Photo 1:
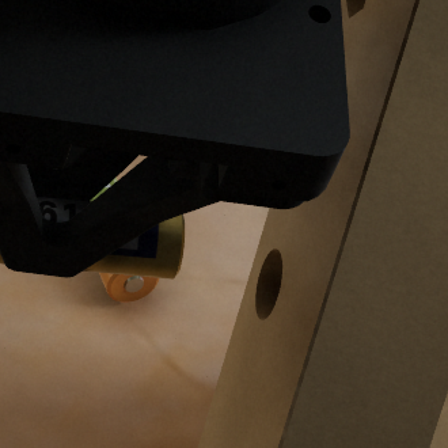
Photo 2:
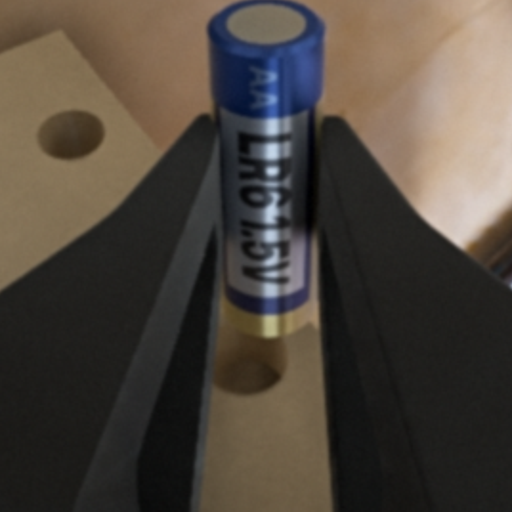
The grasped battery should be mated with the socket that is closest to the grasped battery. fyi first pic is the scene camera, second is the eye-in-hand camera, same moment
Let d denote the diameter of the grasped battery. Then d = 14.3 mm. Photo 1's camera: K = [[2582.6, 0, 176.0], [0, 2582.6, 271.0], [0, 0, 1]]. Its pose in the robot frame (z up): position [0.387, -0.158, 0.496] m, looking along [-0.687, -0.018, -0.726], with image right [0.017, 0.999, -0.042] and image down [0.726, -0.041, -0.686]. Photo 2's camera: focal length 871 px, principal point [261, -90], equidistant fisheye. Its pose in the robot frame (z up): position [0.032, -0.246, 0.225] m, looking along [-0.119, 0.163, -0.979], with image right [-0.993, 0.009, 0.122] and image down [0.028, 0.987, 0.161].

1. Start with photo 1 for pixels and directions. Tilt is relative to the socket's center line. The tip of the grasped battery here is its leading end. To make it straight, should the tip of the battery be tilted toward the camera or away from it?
The tip should be tilted 7° away from the camera.
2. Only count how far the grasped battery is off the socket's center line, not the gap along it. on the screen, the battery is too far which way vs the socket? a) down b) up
b
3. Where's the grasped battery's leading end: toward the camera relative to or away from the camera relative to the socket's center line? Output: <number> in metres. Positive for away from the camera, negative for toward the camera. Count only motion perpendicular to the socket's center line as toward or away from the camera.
0.0010
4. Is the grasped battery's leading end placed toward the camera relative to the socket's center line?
No
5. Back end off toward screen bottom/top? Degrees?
Toward screen bottom, 6°
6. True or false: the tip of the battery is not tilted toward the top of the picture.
False
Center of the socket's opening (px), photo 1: [268, 284]
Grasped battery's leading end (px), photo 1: [181, 244]
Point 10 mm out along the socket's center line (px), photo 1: [223, 275]
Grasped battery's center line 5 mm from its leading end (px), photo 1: [157, 242]
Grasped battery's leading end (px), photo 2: [268, 306]
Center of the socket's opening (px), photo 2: [244, 357]
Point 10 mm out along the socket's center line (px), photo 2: [243, 328]
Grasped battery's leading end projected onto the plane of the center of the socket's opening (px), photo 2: [268, 366]
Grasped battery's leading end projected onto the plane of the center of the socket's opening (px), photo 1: [271, 263]
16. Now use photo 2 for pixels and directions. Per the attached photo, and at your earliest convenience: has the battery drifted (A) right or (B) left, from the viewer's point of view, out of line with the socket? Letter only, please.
A
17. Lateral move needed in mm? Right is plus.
-4.0 mm
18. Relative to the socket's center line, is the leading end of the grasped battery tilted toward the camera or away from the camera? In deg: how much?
10° toward
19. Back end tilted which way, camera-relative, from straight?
Away from the camera.
